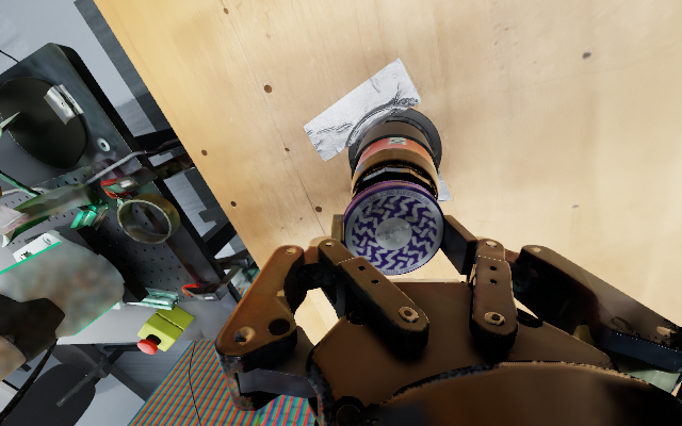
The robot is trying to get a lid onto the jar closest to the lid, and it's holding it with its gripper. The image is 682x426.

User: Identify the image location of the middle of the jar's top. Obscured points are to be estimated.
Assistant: (393, 211)
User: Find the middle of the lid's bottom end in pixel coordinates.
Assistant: (391, 228)
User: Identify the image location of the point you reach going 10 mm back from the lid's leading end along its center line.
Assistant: (393, 235)
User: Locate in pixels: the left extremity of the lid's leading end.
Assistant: (341, 230)
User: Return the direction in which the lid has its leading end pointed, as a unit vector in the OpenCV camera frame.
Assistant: [0.01, -0.42, 0.91]
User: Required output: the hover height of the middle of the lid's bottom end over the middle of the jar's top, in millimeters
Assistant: 12.9
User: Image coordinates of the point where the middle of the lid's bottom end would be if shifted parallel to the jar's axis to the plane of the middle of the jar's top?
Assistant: (391, 218)
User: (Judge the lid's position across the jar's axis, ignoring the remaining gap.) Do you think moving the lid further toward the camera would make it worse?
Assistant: No
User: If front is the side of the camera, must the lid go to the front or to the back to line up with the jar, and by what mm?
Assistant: To the front, 5.7 mm.
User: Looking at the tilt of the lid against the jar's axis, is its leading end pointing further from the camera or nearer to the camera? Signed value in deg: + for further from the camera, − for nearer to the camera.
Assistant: 5
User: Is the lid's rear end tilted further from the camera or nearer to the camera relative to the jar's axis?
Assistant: nearer
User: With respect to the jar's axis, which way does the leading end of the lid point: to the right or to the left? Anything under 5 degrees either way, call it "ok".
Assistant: left
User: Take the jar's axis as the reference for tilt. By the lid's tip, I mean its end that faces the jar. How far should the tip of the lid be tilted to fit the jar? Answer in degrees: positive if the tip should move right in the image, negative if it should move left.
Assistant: +11°
